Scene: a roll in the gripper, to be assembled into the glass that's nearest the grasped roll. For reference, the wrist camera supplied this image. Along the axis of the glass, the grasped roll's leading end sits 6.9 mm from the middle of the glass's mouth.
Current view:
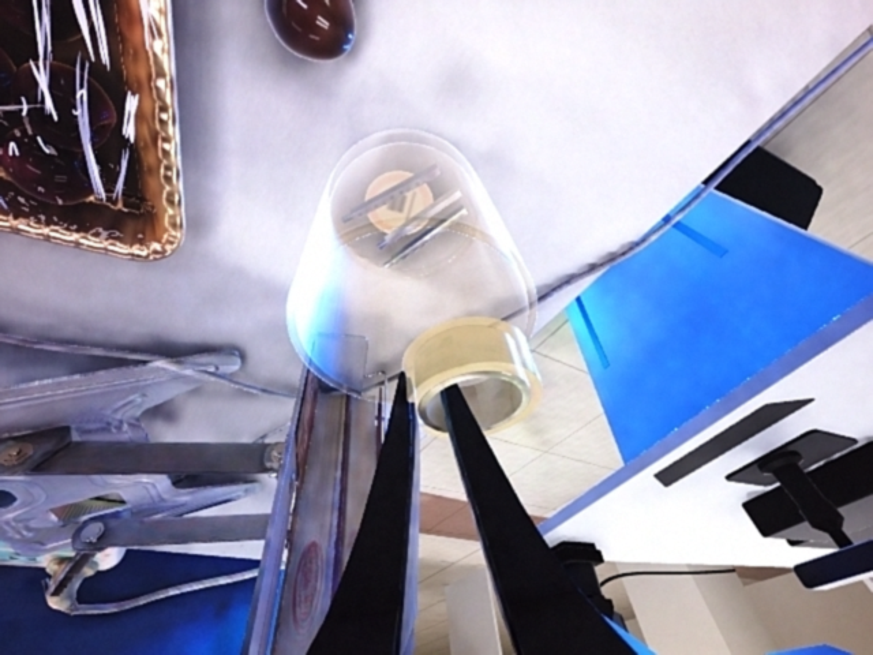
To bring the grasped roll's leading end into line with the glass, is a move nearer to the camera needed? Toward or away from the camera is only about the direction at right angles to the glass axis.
yes
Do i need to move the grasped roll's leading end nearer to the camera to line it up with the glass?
yes
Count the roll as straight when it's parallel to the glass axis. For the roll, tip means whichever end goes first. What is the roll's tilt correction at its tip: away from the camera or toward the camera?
The tip needs 3° away from the camera.
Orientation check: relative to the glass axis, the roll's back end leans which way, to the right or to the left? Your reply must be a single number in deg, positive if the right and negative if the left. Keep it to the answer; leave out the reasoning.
1
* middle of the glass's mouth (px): [415, 330]
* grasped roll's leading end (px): [464, 361]
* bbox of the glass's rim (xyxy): [294, 227, 528, 399]
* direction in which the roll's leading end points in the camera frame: [-0.12, -0.72, 0.69]
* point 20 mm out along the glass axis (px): [419, 378]
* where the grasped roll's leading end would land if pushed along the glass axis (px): [461, 346]
